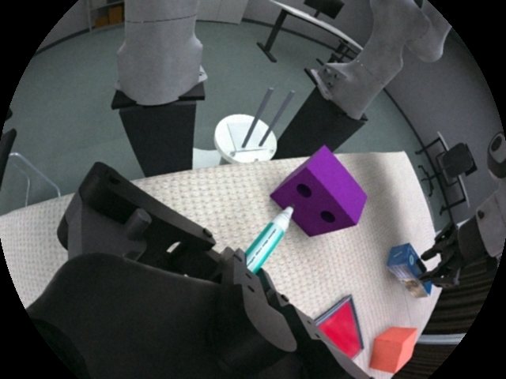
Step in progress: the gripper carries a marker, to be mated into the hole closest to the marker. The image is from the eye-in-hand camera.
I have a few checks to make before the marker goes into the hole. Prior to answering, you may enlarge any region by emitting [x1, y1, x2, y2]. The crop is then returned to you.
[230, 160, 330, 260]
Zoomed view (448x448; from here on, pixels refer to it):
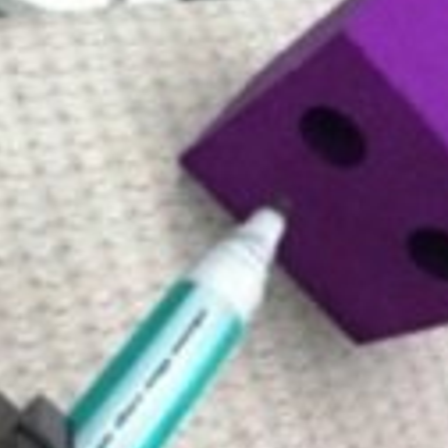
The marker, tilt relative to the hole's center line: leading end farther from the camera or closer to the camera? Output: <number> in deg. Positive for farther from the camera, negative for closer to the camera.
10
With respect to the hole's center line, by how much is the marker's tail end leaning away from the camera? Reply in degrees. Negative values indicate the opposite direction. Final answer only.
-10
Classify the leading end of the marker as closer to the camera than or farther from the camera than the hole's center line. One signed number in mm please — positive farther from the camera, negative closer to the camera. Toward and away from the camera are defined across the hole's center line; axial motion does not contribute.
-5.0
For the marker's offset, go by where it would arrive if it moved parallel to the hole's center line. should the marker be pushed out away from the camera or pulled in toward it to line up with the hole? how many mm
pushed out away from the camera, 5.0 mm
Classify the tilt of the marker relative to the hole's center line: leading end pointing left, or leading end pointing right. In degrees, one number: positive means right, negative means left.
-2
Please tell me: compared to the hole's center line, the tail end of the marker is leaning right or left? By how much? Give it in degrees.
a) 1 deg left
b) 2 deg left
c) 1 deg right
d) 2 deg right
d
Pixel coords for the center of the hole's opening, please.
(332, 137)
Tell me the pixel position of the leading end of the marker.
(284, 199)
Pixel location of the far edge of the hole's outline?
(317, 157)
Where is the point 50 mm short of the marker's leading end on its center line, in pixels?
(166, 363)
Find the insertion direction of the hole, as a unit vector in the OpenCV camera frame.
[0.63, -0.60, 0.49]
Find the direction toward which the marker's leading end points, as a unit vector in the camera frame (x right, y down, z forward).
[0.56, -0.53, 0.64]
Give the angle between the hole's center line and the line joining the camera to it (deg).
50 deg
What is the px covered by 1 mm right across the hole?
4.1
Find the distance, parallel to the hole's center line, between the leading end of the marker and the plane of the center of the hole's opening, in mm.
26.2 mm
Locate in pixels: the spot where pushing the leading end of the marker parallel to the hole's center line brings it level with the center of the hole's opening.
(340, 127)
